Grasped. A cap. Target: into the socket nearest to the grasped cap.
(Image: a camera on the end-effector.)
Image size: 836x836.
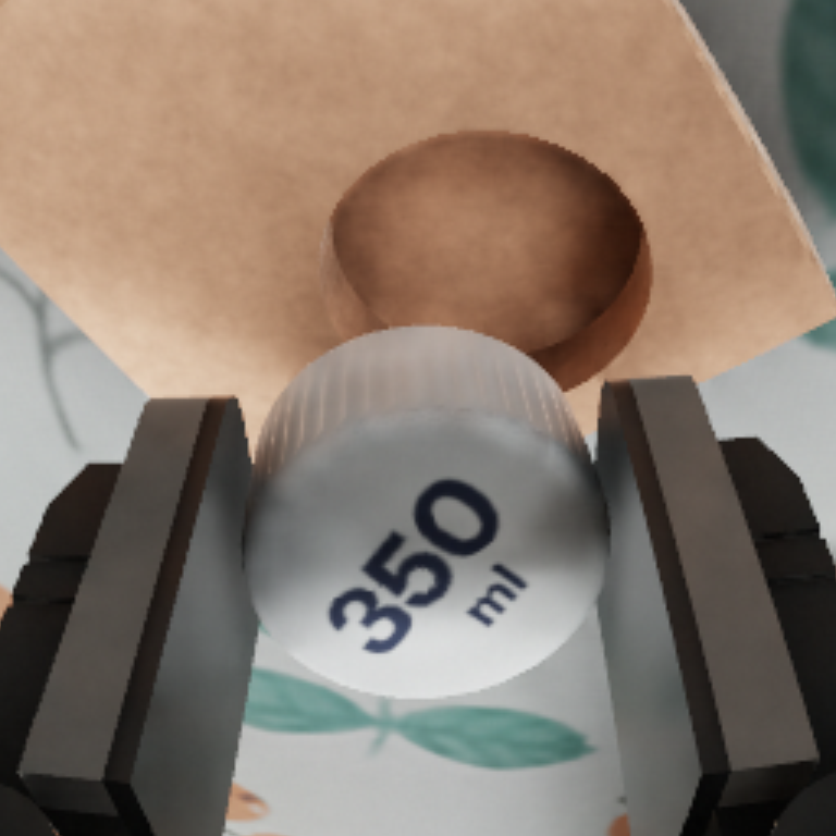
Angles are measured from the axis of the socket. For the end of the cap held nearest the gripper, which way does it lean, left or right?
right

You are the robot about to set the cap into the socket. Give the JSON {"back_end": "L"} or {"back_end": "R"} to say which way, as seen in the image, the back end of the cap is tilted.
{"back_end": "R"}

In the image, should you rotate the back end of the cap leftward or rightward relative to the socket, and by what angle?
Leftward, 7°

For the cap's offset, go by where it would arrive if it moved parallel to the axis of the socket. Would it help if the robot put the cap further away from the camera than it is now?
No

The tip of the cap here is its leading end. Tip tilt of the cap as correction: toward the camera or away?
As correction, the tip should be tilted 13° toward the camera.

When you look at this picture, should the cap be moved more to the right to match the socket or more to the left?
right

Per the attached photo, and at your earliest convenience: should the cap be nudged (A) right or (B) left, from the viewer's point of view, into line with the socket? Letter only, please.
A
